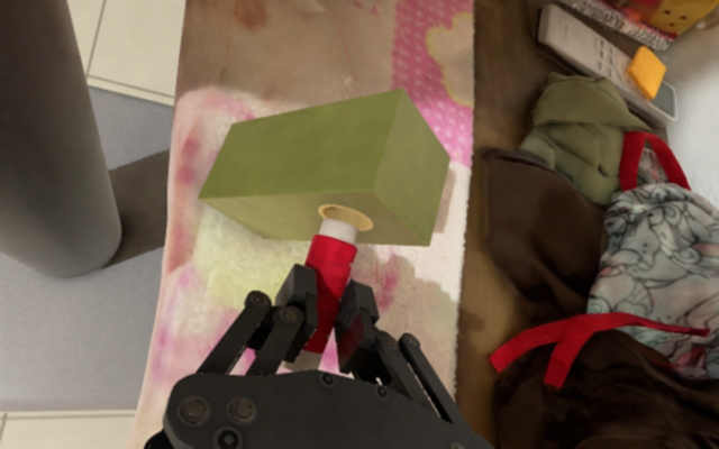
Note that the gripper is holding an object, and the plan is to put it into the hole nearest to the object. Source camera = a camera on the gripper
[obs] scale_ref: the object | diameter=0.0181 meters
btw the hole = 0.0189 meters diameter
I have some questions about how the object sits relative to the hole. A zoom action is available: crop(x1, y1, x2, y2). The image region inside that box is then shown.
crop(170, 140, 420, 390)
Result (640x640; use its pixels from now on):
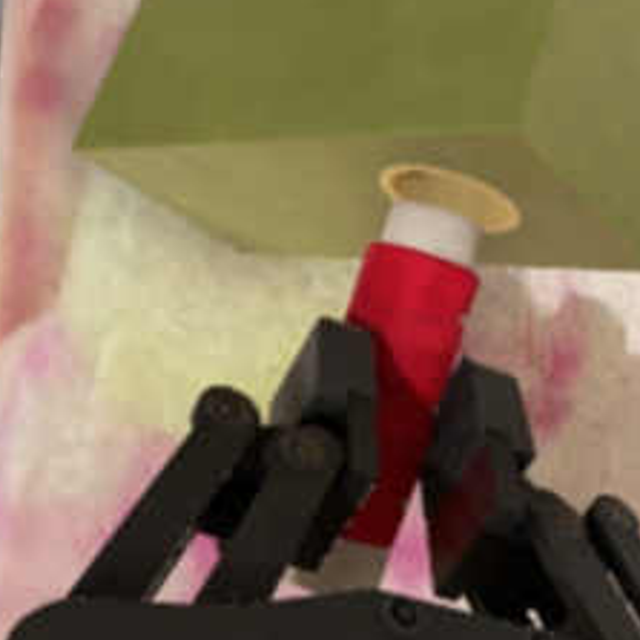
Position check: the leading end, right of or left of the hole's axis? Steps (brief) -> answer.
Leading end at (439, 215), hole at (449, 200)
Gap along the axis ≈ 2.2 mm
Pushed straight in, it lands at (443, 202)
Its miss has a component of 5.2 px left
Scale that way ≈ 6.45 px/mm
Offset = 5.2 / 6.45 = 0.8 mm
So: left
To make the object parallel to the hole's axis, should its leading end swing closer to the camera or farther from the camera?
farther
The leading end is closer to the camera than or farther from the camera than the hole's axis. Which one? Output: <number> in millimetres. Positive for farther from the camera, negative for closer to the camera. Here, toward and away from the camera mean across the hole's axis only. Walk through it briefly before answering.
Leading end at (439, 215), hole at (449, 200)
Gap along the axis ≈ 2.2 mm
Pushed straight in, it lands at (443, 202)
Its miss has a component of 4.0 px farther from the camera
Scale that way ≈ 2.3 px/mm
Offset = 4.0 / 2.3 = 1.7 mm
So: 1.7
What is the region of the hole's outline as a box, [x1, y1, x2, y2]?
[391, 170, 508, 227]
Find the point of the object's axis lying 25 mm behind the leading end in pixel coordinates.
(389, 371)
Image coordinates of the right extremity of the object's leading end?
(483, 229)
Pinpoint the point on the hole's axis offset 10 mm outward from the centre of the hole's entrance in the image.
(430, 259)
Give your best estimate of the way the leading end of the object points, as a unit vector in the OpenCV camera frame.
[0.29, -0.94, 0.16]
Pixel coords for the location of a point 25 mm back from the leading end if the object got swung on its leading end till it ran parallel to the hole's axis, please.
(390, 367)
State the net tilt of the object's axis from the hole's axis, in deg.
11
